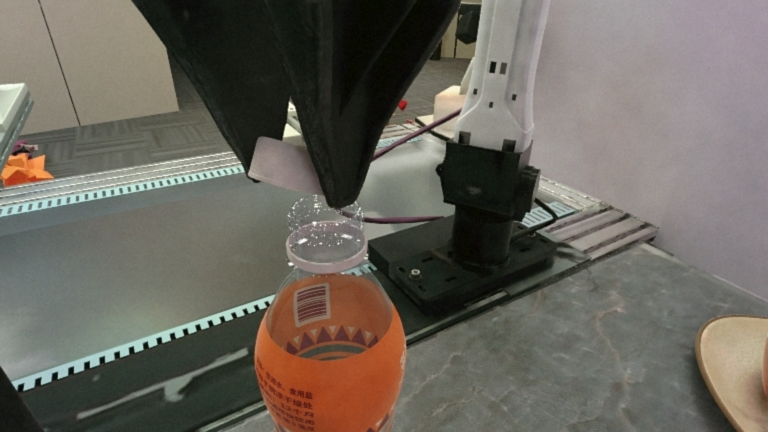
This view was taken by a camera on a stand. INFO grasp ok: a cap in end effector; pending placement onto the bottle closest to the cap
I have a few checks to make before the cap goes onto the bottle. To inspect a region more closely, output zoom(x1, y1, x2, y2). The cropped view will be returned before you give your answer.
zoom(180, 110, 410, 340)
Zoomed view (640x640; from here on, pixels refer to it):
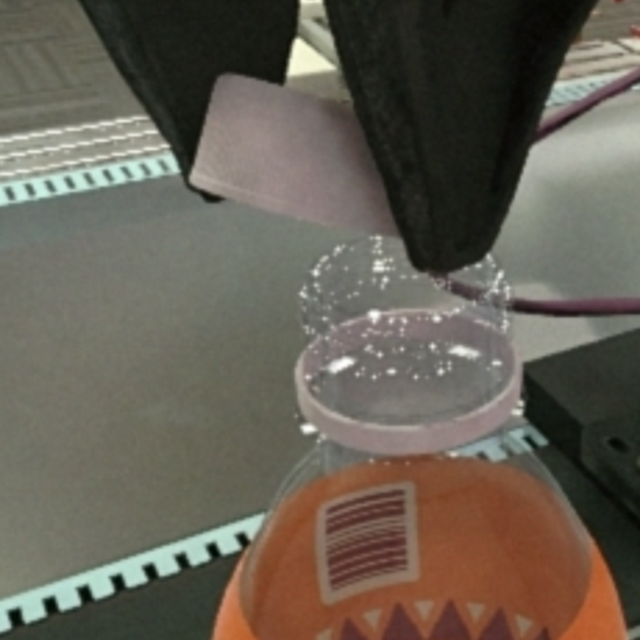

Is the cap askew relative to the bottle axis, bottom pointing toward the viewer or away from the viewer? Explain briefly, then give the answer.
If it were straight, the cap would be seen about 66° from end-on
It's seen about 85° from end-on
Its upper end leans 85 - 66 = 19° away from the viewer, so its bottom points toward the viewer
Final answer: toward

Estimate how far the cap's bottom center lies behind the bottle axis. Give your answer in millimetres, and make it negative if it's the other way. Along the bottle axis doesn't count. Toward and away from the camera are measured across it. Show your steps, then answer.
Bottom at [312, 210], bottle at [405, 275]
Gap along the axis ≈ 7.0 mm
Pushed straight on, it lands at [316, 260]
Its miss has a component of 20.5 px away from the viewer
Scale that way ≈ 3.59 px/mm
Offset = 20.5 / 3.59 = 5.7 mm
Final answer: +5.7

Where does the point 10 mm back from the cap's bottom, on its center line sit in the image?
[330, 133]

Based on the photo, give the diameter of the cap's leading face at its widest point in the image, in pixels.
246

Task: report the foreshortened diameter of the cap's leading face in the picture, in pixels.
20

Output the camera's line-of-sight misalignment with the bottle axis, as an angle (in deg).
62

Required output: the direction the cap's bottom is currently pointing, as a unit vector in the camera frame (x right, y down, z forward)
[-0.25, 0.96, 0.10]

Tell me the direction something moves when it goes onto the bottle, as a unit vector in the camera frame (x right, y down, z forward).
[-0.03, 0.88, 0.48]

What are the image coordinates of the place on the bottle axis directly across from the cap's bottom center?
[403, 224]
